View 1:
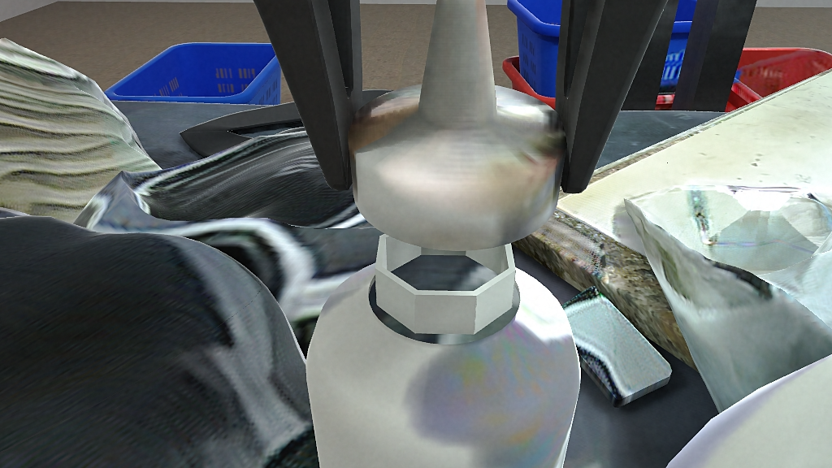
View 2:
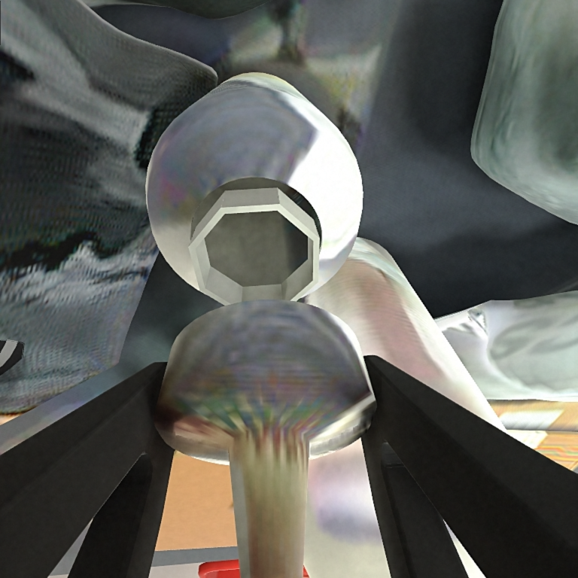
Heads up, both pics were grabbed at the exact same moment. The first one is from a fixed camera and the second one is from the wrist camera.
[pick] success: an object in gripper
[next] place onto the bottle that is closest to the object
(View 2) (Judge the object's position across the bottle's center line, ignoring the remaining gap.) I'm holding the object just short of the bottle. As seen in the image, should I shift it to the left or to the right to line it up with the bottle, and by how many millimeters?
To the left, 2.3 mm
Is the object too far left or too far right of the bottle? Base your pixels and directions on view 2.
right
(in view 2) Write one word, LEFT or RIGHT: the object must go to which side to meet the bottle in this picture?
LEFT
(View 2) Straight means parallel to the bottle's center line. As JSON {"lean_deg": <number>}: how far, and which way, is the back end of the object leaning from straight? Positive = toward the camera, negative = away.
{"lean_deg": -5}
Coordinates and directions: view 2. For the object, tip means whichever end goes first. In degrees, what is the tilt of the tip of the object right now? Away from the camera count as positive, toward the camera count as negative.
-5°
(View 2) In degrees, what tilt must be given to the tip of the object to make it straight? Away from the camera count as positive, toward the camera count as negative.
+5°
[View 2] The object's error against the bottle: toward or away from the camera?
Away
